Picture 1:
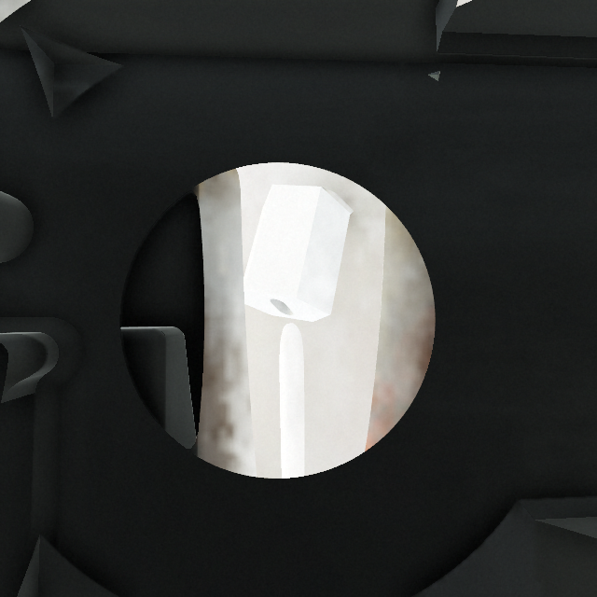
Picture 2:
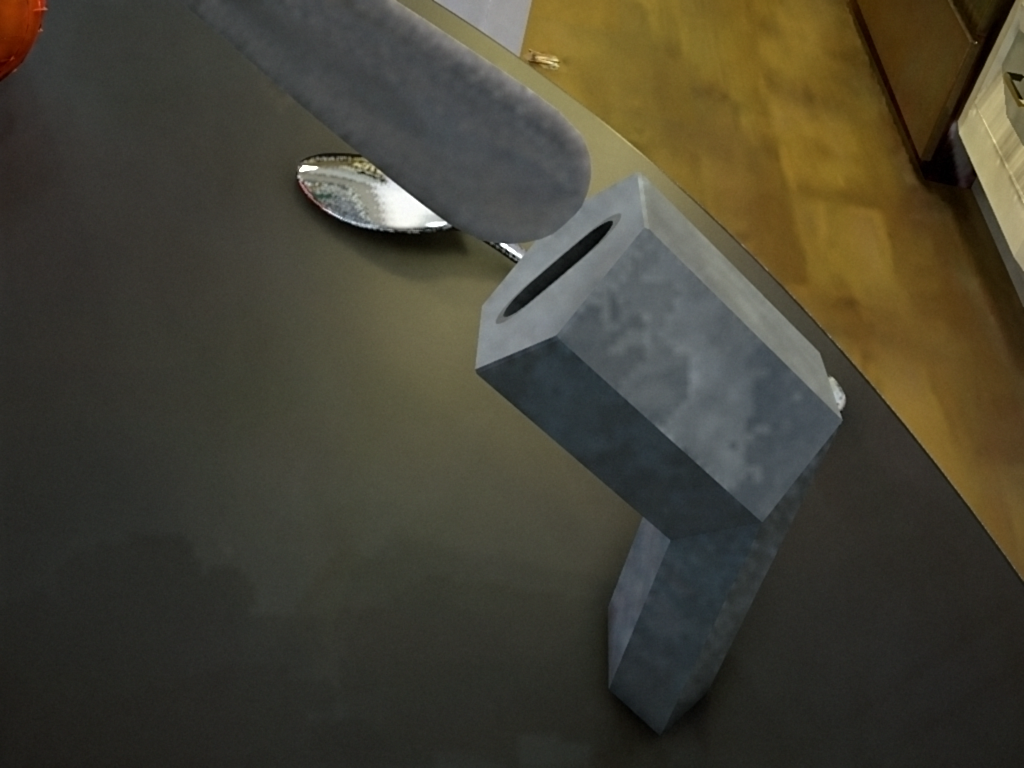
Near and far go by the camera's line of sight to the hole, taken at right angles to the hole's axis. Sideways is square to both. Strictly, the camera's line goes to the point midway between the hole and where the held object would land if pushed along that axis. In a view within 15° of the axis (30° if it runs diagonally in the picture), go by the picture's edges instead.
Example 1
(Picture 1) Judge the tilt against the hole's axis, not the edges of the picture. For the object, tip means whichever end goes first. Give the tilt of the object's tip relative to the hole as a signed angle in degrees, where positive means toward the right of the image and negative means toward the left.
-13°

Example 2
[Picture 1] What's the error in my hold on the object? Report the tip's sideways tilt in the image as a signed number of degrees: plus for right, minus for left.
-13°

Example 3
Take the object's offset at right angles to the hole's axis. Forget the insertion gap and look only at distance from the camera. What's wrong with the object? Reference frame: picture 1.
Too close to the camera.

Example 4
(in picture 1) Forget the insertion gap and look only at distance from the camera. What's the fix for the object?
Move it away from the camera.

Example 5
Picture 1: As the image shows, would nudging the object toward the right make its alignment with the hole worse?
Yes

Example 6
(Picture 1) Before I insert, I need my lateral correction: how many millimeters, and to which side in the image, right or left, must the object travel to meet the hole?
4.8 mm, left
